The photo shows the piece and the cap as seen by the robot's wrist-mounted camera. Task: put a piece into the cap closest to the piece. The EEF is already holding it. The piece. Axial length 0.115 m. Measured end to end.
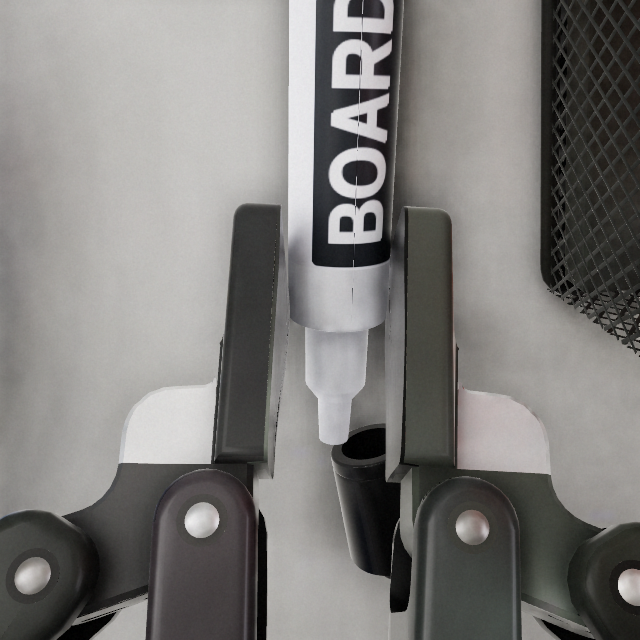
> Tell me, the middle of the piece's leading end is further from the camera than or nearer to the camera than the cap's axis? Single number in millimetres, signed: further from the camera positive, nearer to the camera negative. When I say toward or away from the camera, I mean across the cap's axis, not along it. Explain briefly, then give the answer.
Leading end at [333, 442], cap at [370, 443]
Gap along the axis ≈ 3.2 mm
Pushed straight in, it lands at [337, 458]
Its miss has a component of 5.7 px nearer to the camera
Scale that way ≈ 2.68 px/mm
Offset = 5.7 / 2.68 = 2.1 mm
Final answer: -2.1
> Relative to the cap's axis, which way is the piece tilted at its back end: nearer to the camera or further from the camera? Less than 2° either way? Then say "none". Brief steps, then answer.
If it were straight, the piece would be seen about 62° from end-on
It's seen about 61° from end-on
Its back end leans 62 - 61 = 1° nearer to the camera, so its leading end points further from the camera
Final answer: none
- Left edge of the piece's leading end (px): [319, 442]
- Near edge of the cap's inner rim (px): [375, 457]
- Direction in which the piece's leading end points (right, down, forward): [-0.02, 0.94, 0.33]
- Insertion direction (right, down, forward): [0.25, 0.92, 0.30]
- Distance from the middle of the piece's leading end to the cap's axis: 6.8 mm
